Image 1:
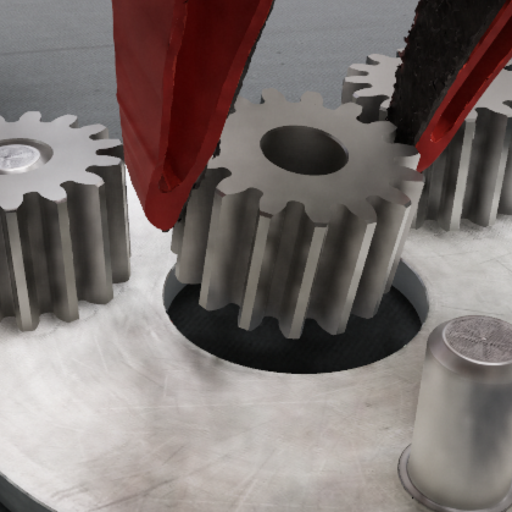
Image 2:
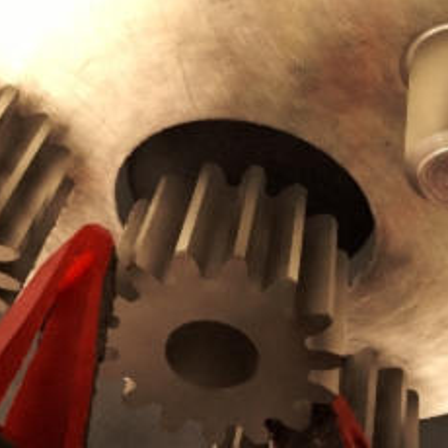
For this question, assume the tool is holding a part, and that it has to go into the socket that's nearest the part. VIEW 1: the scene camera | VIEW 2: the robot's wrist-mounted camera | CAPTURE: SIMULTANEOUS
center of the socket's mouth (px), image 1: [293, 290]
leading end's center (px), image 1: [280, 262]
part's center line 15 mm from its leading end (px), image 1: [293, 199]
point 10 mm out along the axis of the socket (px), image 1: [296, 246]
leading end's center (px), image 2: [234, 255]
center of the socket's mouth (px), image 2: [241, 223]
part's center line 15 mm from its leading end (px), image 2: [222, 310]
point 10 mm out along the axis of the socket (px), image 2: [230, 262]
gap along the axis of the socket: 5 mm
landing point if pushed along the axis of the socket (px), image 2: [240, 234]
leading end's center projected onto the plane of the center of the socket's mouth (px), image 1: [279, 285]
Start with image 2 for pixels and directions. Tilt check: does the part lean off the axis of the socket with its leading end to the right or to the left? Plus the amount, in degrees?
1.6 degrees left
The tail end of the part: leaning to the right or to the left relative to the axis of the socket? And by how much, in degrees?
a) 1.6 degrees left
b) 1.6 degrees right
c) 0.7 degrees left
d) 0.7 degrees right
b
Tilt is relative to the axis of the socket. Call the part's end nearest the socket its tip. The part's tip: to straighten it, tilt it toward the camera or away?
Toward, by 10.3°.
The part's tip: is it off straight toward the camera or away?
Away, by 10.3°.
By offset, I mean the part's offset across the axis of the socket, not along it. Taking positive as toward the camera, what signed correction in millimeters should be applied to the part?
+3 mm
